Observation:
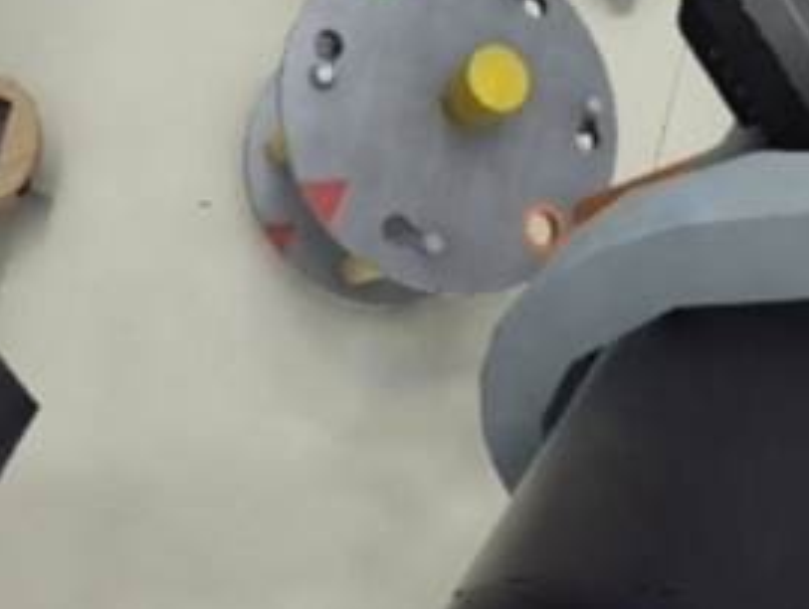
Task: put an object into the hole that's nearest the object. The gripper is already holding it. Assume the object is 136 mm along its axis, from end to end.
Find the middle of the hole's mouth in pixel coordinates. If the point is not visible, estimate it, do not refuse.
(543, 227)
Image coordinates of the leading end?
(581, 217)
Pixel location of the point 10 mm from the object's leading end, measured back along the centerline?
(597, 211)
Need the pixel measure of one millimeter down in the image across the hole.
2.8
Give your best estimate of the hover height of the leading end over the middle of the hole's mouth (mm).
19.6 mm
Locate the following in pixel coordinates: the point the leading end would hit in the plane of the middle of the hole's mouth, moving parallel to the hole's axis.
(553, 225)
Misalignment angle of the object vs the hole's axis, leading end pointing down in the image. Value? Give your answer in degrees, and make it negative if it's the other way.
1.4
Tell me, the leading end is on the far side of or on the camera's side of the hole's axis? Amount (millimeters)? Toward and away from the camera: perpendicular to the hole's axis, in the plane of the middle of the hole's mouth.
Far side, 4.4 mm
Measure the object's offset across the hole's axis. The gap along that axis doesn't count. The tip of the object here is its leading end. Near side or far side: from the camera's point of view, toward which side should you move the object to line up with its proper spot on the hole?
Near side
